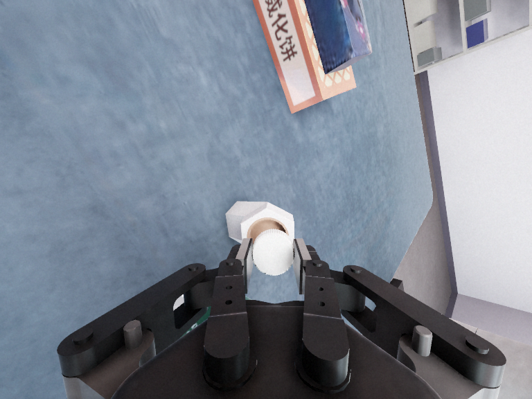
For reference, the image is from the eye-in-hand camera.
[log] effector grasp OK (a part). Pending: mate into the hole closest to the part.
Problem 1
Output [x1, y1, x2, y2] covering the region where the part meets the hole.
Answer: [230, 190, 330, 290]
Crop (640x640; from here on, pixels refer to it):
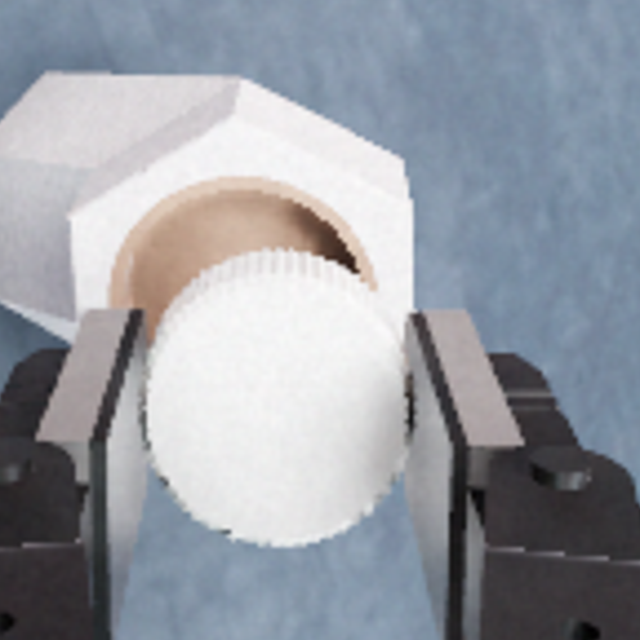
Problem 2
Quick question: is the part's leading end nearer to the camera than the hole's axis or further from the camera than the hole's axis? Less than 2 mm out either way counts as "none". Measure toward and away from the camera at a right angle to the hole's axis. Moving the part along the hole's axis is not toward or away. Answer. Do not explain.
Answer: none
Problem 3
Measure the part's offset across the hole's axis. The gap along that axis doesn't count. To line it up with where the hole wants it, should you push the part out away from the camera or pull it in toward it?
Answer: Push out
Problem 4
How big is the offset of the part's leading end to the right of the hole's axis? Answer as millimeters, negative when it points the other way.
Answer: 5.4
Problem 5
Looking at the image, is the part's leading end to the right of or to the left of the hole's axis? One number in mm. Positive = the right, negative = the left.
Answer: 5.4
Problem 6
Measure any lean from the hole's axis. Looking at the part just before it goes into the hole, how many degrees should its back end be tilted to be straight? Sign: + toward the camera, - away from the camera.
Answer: -10°
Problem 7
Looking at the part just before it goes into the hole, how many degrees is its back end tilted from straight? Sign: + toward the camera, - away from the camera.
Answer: +10°
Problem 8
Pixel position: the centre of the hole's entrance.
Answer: (242, 305)
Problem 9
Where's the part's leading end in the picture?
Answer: (277, 377)
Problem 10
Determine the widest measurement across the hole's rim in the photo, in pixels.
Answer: 243 px
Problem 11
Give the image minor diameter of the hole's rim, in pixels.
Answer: 224 px
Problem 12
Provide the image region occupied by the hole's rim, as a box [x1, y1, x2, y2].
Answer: [122, 190, 364, 415]
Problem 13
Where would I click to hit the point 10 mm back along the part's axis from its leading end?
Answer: (276, 402)
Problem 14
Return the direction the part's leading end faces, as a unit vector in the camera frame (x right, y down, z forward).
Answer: [0.04, -0.04, 1.00]
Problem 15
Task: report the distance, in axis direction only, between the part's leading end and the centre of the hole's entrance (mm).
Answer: 23.4 mm
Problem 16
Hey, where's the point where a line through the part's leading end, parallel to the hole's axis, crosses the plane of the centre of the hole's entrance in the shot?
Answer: (282, 302)
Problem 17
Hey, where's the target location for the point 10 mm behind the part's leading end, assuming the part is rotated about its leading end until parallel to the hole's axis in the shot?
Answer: (275, 417)
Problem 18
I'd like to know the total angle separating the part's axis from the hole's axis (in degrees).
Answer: 10°
